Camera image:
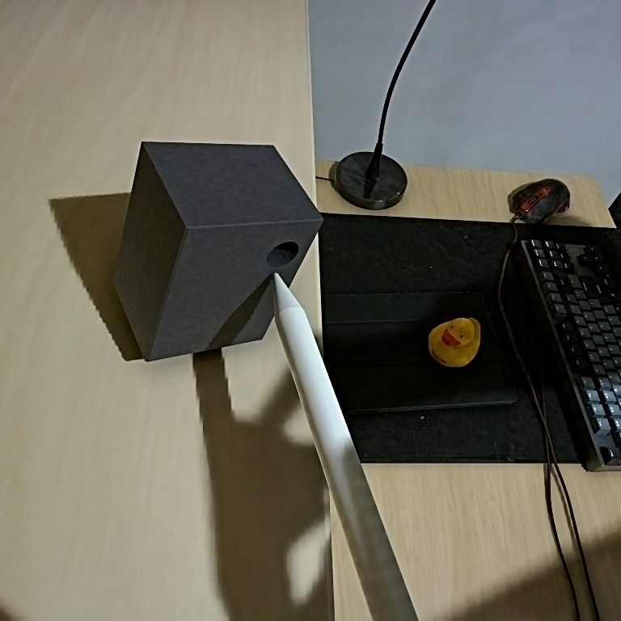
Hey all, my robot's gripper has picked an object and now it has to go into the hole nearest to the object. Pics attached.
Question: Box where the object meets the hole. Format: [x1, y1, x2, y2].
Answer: [210, 180, 370, 340]
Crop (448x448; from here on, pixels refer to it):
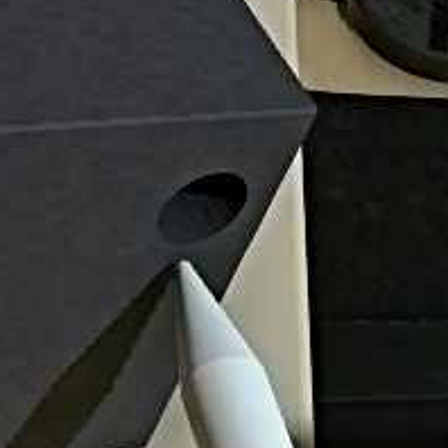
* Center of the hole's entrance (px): [202, 209]
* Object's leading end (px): [181, 264]
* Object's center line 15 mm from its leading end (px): [218, 370]
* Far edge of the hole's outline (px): [216, 233]
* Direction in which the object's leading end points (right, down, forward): [-0.29, -0.75, 0.59]
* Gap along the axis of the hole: 0.0010 m
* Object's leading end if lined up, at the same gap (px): [206, 216]
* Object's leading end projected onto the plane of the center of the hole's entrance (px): [177, 256]

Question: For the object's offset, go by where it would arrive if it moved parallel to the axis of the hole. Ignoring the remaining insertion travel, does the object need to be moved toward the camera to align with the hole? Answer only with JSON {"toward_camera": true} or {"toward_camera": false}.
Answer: {"toward_camera": true}

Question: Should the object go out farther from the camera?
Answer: No

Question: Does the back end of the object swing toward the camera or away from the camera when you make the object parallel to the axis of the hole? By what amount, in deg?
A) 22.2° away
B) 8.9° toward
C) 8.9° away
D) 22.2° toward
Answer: C

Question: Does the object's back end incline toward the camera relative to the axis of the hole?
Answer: Yes
